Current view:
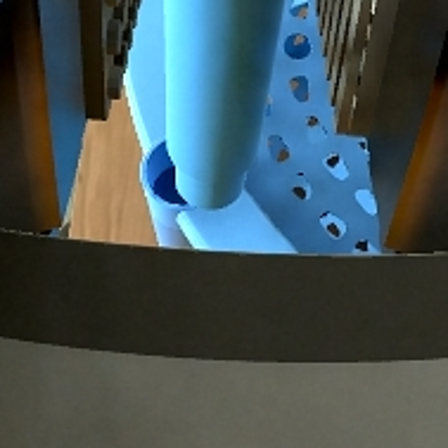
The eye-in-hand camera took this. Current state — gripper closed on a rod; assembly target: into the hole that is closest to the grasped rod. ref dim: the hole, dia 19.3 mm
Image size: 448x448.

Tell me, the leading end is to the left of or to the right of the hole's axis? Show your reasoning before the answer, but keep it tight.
Leading end at [210, 180], hole at [182, 170]
Gap along the axis ≈ 14.3 mm
Pushed straight in, it lands at [208, 194]
Its miss has a component of 26.7 px right
Scale that way ≈ 3.72 px/mm
Offset = 26.7 / 3.72 = 7.2 mm
Answer: right
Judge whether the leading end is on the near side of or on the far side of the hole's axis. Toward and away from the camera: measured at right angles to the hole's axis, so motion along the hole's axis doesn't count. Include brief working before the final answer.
Leading end at [210, 180], hole at [182, 170]
Gap along the axis ≈ 14.3 mm
Pushed straight in, it lands at [208, 194]
Its miss has a component of 23.5 px to the near side
Scale that way ≈ 3.53 px/mm
Offset = 23.5 / 3.53 = 6.7 mm
Answer: near side
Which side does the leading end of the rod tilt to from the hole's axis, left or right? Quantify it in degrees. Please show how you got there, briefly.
Leading end at [210, 180]
50 mm back along its center line: [220, 58]
If it were straight, that would be at [216, 111]
The difference has a component of 3.6 px right
At about 5.24 px/mm, that's 3.6 / 5.24 = 0.7 mm
Its top leans asin(0.7 / 50) = 1° that way, so its leading end points left
Answer: left, 1 deg
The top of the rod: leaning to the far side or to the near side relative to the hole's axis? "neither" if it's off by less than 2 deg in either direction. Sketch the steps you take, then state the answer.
Leading end at [210, 180]
50 mm back along its center line: [220, 58]
If it were straight, that would be at [216, 111]
The difference has a component of 55.3 px to the far side
At about 4.8 px/mm, that's 55.3 / 4.8 = 11.5 mm
Its top leans asin(11.5 / 50) = 13° that way, so its leading end points to the near side
Answer: far side
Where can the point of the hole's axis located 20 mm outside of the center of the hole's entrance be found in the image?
[181, 148]
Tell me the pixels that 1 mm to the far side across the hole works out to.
3.5
